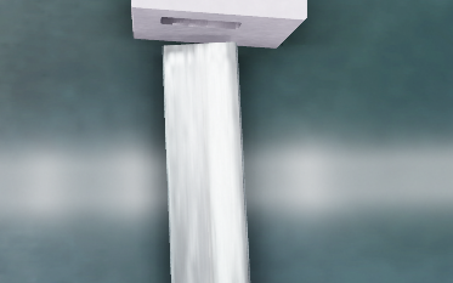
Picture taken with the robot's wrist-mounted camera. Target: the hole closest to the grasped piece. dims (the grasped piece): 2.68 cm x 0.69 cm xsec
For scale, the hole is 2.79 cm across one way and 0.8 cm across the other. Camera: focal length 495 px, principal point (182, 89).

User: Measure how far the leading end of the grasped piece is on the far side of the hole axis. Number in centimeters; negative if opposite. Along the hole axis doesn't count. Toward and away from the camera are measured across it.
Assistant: 0.80
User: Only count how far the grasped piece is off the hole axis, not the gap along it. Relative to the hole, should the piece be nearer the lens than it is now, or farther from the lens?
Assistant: Nearer
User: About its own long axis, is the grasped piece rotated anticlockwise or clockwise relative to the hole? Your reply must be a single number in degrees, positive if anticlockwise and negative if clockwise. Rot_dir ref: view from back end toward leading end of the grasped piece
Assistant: 8
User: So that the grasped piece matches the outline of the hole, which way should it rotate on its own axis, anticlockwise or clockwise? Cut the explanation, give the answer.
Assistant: clockwise
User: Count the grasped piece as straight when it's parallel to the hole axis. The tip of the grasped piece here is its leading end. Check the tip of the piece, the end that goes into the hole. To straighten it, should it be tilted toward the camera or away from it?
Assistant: Away from it
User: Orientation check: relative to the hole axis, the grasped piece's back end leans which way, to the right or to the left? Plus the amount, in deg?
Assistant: 5 deg right
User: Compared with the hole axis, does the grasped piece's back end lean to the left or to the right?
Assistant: right
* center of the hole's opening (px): (200, 23)
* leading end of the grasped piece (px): (199, 45)
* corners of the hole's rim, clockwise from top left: (161, 16), (242, 22), (237, 29), (160, 24)
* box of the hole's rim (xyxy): [160, 16, 242, 29]
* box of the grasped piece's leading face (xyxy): [162, 41, 237, 49]
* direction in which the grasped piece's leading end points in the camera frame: [-0.04, -0.99, 0.11]
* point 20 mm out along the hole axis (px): (198, 79)
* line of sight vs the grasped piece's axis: 79 deg
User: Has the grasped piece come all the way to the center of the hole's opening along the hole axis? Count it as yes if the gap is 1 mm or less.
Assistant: no
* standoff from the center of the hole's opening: 0.58 cm
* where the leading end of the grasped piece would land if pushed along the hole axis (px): (200, 30)
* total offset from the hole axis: 0.80 cm
